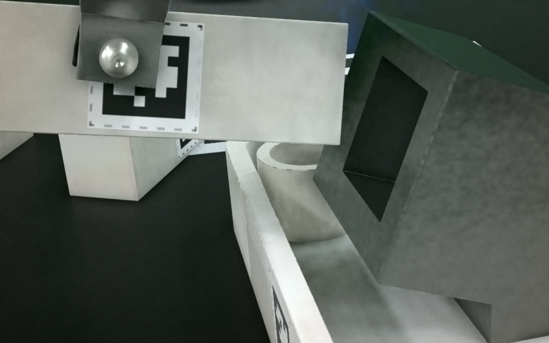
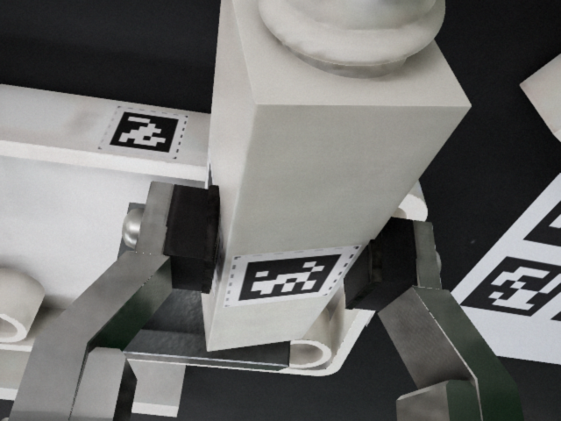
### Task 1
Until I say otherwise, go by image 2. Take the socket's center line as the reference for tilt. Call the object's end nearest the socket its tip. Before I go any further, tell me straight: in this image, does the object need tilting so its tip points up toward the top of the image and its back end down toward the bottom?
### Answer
Yes
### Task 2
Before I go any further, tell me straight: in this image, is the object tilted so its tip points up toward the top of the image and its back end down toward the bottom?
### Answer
No
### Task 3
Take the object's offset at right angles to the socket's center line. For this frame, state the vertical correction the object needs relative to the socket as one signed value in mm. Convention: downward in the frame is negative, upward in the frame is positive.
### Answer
+6.8 mm
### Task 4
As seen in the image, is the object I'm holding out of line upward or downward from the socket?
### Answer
downward
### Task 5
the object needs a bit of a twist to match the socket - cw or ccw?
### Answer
cw
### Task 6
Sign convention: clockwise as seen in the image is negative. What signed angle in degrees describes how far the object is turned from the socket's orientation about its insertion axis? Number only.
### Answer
13.0
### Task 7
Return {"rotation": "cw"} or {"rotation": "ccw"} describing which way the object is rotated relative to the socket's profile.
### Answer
{"rotation": "ccw"}
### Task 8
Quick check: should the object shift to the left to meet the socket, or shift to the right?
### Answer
It should shift to the left.
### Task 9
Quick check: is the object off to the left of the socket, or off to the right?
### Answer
It's off to the right.
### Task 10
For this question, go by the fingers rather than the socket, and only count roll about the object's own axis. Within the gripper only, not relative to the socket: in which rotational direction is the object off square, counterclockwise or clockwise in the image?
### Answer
Counterclockwise
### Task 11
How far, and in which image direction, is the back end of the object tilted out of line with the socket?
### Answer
3.7° to the right
